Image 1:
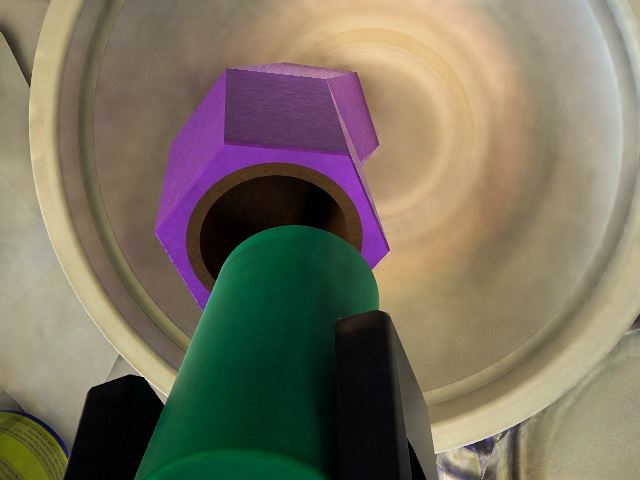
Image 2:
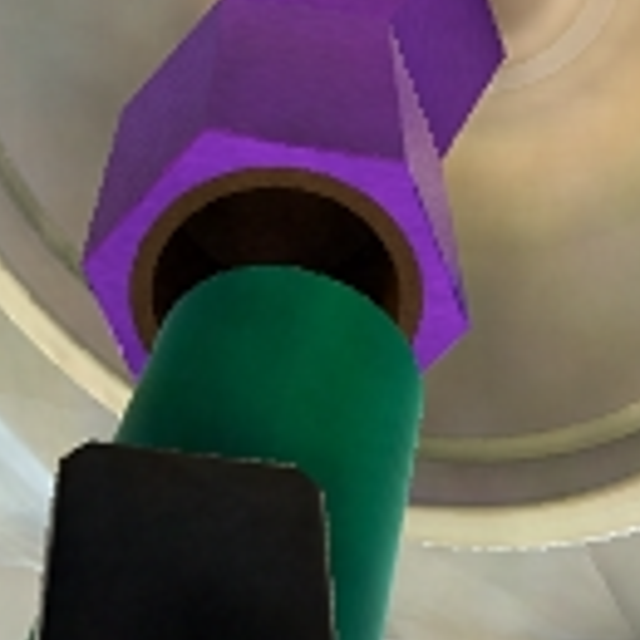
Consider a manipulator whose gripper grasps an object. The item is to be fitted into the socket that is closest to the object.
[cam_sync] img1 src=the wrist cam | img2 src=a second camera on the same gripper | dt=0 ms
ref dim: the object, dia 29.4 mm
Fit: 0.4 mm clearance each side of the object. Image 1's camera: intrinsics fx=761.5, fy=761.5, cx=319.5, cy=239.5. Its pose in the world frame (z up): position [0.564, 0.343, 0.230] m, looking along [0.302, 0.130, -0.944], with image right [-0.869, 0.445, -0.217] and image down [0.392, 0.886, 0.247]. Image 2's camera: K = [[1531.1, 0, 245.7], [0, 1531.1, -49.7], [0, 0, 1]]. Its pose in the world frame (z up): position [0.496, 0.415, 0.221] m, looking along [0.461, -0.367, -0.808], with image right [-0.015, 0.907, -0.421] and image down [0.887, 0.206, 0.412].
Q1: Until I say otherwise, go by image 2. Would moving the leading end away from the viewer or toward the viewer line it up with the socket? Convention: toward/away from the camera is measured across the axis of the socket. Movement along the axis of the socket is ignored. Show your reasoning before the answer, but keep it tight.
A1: Image 2: leading end at (288, 377), socket at (275, 298)
Image 1: leading end at (297, 299), socket at (275, 242)
Let g be the gap along the axis, d the offset away from image 2's camera, and s the offset to the right in image 2
s ≈ 1.7 mm
In image 2 it looks 8.3 mm out along the axis: 0.53 g + 0.85 d - 0.01 s = 8.3
In image 1 it looks 3.1 mm across the axis (right is positive): -0.89 d + 0.46 s = 3.1
Solving: g = 19.9 mm, d = -2.6 mm
Answer: Away

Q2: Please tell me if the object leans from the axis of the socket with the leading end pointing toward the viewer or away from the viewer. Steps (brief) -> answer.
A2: Leading end at (288, 377)
10 mm back along its center line: (269, 440)
If it were straight, that would be at (286, 435)
The difference has a component of 6.6 px away from the viewer
At about 8.24 px/mm, that's 6.6 / 8.24 = 0.8 mm
Its back end leans asin(0.8 / 10) = 5° that way, so its leading end points toward the viewer
Answer: Toward

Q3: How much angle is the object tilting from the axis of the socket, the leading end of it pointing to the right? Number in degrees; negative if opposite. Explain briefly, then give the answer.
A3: Leading end at (288, 377)
10 mm back along its center line: (269, 440)
If it were straight, that would be at (286, 435)
The difference has a component of 17.0 px to the left
At about 9.81 px/mm, that's 17.0 / 9.81 = 1.7 mm
Its back end leans asin(1.7 / 10) = 10° that way, so its leading end points to the right
Answer: 10

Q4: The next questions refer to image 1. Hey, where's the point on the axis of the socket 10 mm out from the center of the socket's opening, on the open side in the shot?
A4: (277, 269)

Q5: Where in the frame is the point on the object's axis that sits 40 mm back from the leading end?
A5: (270, 444)

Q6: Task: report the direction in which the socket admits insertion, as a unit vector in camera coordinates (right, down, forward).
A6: [-0.10, -0.50, 0.86]

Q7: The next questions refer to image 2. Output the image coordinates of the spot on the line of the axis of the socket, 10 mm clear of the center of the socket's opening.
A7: (273, 345)

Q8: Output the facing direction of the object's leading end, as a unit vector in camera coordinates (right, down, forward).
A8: [0.21, -0.39, 0.90]

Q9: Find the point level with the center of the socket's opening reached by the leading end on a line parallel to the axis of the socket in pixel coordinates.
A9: (290, 280)

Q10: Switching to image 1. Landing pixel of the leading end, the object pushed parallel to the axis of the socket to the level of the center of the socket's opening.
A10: (290, 243)
